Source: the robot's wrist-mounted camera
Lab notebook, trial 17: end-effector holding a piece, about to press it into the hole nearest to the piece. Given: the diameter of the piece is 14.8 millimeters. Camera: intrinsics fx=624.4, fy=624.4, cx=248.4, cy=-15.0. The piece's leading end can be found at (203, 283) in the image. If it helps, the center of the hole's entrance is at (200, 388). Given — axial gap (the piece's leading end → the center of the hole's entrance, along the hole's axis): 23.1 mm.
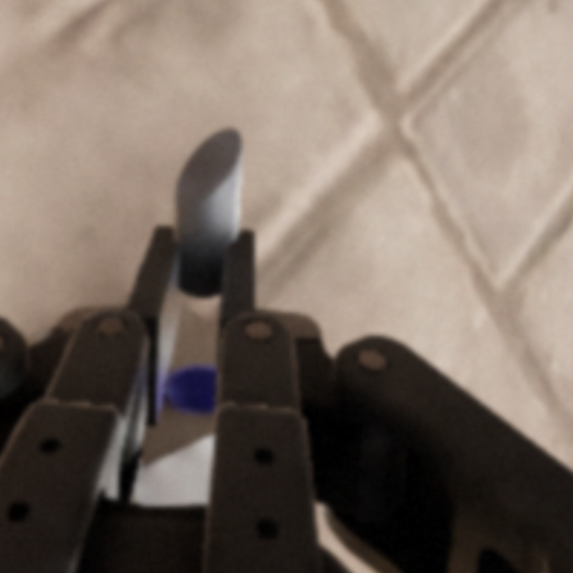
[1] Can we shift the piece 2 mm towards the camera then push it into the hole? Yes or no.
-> No. Swing the piece's rear end 10 degrees away from the camera, pivoting on its leading end. Then make that move, and guide it straight in.
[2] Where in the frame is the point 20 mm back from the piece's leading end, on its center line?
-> (206, 204)
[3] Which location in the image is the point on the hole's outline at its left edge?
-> (166, 387)
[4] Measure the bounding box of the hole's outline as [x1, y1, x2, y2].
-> [166, 368, 233, 410]
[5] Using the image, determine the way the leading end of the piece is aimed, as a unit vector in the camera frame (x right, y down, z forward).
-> [-0.05, 0.99, 0.16]
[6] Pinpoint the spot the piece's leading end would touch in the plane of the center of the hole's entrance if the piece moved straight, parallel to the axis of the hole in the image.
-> (198, 384)
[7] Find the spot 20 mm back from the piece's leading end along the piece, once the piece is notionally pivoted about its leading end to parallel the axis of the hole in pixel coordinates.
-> (207, 197)
